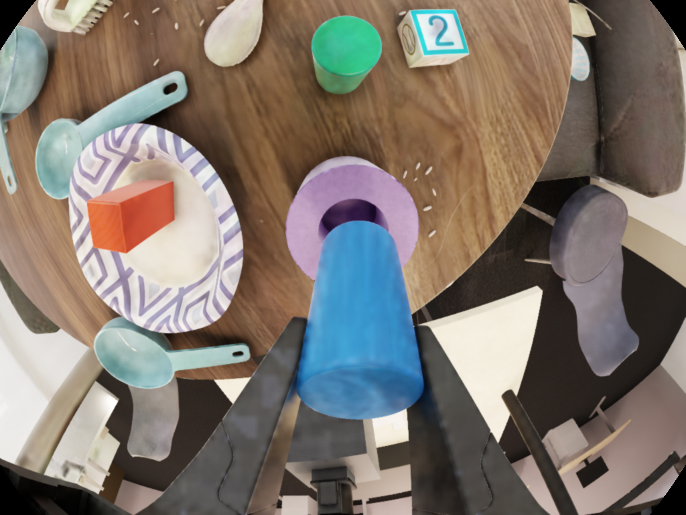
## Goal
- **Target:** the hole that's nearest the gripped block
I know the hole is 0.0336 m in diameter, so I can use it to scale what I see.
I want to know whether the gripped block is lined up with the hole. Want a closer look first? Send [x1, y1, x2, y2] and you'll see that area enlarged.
[270, 140, 570, 440]
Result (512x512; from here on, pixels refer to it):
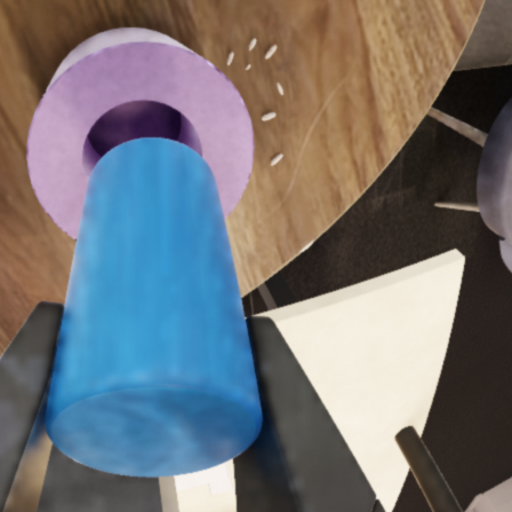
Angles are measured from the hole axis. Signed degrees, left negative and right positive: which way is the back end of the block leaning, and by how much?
-7°
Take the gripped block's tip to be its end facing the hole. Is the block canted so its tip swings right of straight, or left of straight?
Right
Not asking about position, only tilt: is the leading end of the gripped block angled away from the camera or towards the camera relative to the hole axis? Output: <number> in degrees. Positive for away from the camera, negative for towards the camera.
-8
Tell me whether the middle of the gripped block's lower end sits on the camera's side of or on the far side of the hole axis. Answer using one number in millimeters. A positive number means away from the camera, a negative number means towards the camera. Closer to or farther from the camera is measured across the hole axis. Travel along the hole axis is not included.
-1
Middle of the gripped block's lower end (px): (151, 193)
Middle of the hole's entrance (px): (142, 159)
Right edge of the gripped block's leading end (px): (216, 181)
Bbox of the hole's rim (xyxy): [82, 100, 202, 213]
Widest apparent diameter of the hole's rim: 120 px
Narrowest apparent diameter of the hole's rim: 112 px
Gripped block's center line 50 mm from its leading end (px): (156, 381)
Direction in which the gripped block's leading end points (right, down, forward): [0.03, -0.57, 0.82]
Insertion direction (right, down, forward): [-0.05, -0.42, 0.91]
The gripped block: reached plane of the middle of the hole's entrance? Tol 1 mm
No
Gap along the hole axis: 25 mm
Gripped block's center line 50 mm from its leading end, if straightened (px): (189, 342)
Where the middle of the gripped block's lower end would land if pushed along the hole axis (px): (142, 157)
